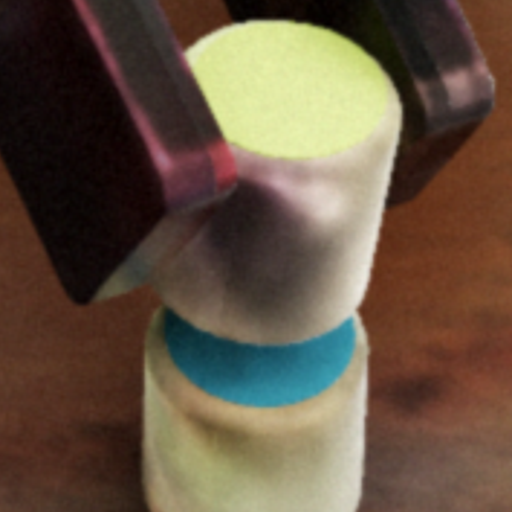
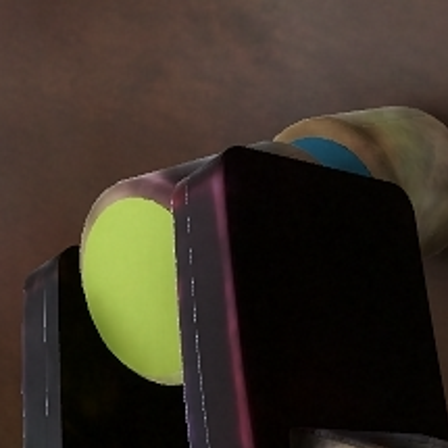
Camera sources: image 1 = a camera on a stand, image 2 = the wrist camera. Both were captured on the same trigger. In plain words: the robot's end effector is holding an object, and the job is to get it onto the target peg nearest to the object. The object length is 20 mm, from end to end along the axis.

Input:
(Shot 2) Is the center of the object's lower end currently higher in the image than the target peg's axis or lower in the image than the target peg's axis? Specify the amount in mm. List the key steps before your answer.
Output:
Leading end at [288, 230], target peg at [320, 204]
Gap along the axis ≈ 6.6 mm
Pushed straight on, it lands at [322, 220]
Its miss has a component of 16.4 px toward the bottom of the picture
Scale that way ≈ 9.7 px/mm
Offset = 16.4 / 9.7 = 1.7 mm
=> 1.7 mm lower

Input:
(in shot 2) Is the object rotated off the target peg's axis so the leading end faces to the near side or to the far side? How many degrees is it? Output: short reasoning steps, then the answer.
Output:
If it were straight, the object would be seen about 34° from end-on
It's seen about 44° from end-on
Its tail end leans 44 - 34 = 10° to the far side, so its leading end points to the near side
=> 10° to the near side
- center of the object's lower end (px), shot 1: [252, 271]
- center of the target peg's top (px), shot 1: [256, 340]
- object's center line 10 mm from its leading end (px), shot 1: [271, 179]
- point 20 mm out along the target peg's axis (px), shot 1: [262, 175]
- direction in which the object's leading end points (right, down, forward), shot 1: [-0.15, 0.69, 0.71]
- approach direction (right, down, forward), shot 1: [-0.03, 0.61, 0.79]
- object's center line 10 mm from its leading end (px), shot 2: [218, 256]
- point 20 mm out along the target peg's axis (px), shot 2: [203, 234]
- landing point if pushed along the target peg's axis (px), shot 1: [251, 324]

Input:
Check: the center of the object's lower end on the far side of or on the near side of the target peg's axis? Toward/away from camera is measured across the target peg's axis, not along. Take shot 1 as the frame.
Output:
far side

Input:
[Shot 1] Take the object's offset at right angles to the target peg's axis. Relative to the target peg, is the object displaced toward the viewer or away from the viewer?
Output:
Away from the viewer

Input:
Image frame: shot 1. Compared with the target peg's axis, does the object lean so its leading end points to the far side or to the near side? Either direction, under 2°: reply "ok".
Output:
near side

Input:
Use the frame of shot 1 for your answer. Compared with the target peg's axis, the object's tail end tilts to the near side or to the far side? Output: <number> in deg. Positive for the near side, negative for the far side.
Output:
-7
